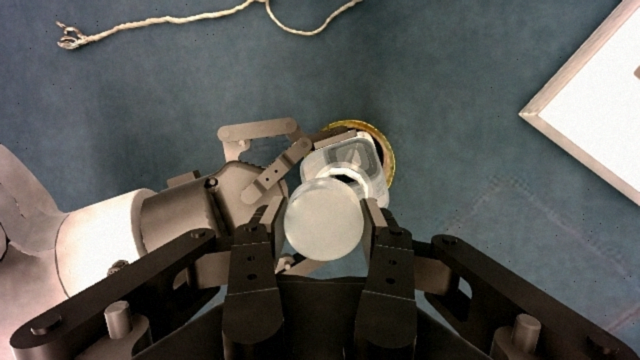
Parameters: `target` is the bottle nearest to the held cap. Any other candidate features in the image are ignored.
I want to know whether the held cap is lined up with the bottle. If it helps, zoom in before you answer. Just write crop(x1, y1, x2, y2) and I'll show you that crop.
crop(230, 140, 380, 290)
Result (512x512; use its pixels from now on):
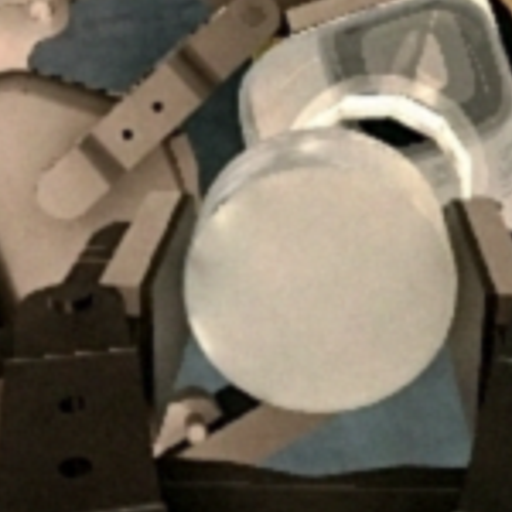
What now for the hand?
Tilt the held cap's rear end 7.9 deg to the left, pivoting on its leading end. Move the held cap 5.4 mm to the right and 6.0 mm nearer to the camera. Then slide it straight on.
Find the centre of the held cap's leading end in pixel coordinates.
(320, 246)
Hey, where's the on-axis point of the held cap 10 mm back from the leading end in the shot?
(319, 272)
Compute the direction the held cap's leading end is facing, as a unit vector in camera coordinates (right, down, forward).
[0.03, -0.28, 0.96]
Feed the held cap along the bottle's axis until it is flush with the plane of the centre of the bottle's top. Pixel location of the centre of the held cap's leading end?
(330, 225)
